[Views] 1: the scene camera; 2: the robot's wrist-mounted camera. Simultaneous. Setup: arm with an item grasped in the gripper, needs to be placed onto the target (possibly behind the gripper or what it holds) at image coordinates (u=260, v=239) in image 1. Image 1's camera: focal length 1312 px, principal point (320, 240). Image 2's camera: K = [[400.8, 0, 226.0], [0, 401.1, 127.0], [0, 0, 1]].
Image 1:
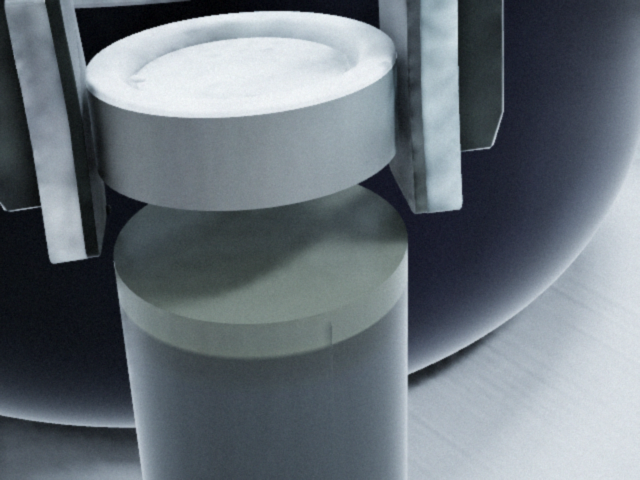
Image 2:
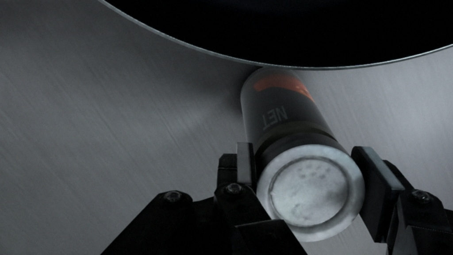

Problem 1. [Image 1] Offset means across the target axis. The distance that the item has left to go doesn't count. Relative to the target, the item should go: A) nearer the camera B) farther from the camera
A
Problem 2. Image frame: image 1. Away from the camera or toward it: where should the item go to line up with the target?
Toward it
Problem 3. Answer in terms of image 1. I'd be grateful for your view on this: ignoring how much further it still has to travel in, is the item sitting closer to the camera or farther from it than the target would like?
farther
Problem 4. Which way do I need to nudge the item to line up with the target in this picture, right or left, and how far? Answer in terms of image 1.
Right, 1 mm
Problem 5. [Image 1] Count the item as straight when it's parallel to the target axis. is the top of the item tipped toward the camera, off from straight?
no
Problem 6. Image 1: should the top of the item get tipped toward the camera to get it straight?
yes
